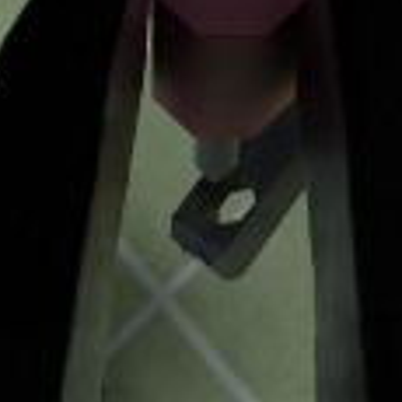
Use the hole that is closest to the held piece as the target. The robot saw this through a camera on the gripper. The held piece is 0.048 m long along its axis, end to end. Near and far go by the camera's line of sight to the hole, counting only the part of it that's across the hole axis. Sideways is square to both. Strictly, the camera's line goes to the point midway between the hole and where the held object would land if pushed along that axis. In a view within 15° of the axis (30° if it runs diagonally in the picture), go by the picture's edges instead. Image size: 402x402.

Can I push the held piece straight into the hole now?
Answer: No. Tilt the held piece's back end 16.2° left and 14.0° to the far side, pivoting on its lower end. Shift the held piece 0.5 mm to the near side. Then push it straight in.
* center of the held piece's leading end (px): (213, 173)
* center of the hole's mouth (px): (226, 194)
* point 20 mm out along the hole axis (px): (168, 120)
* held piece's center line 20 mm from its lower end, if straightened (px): (154, 97)
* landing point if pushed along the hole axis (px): (226, 189)
